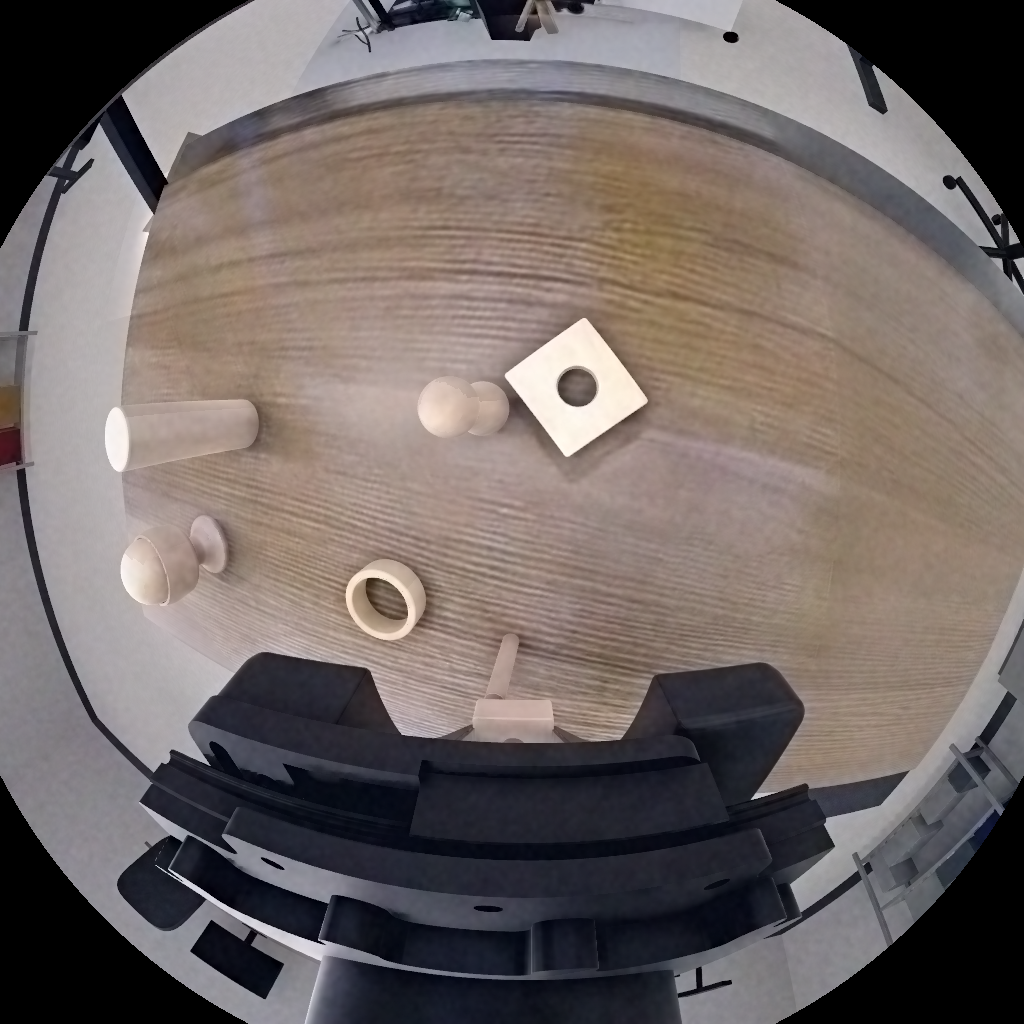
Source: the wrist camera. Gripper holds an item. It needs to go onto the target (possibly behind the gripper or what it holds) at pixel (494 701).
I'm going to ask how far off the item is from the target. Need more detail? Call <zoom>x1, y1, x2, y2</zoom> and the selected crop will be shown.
<zoom>470, 670, 590, 790</zoom>
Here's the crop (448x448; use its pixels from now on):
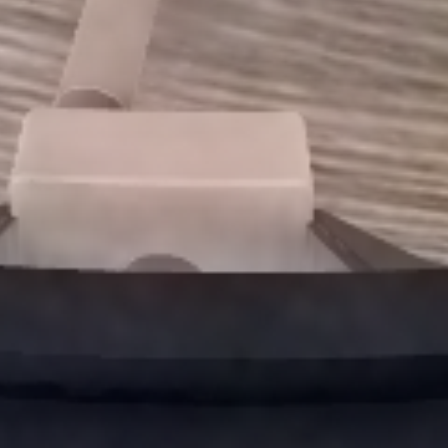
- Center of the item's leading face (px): (163, 219)
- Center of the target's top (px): (90, 116)
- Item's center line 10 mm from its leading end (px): (161, 268)
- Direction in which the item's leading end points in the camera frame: [0.03, -0.02, 1.00]
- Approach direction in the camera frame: [0.14, -0.24, 0.96]
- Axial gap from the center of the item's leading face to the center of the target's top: 7 mm
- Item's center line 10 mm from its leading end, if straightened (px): (150, 282)
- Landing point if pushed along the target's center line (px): (172, 178)
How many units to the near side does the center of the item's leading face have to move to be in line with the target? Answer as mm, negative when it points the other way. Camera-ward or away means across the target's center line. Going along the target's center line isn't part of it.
7
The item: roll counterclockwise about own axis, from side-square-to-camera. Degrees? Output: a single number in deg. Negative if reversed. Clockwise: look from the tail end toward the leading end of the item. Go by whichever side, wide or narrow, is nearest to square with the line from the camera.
2
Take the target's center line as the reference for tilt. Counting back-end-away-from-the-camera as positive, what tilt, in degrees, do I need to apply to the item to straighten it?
14 degrees
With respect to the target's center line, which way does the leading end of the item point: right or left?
Left
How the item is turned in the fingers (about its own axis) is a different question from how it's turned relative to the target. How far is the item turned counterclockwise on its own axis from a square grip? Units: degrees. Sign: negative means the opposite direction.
0
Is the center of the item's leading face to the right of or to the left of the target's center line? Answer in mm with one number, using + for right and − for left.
11
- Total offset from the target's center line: 13 mm
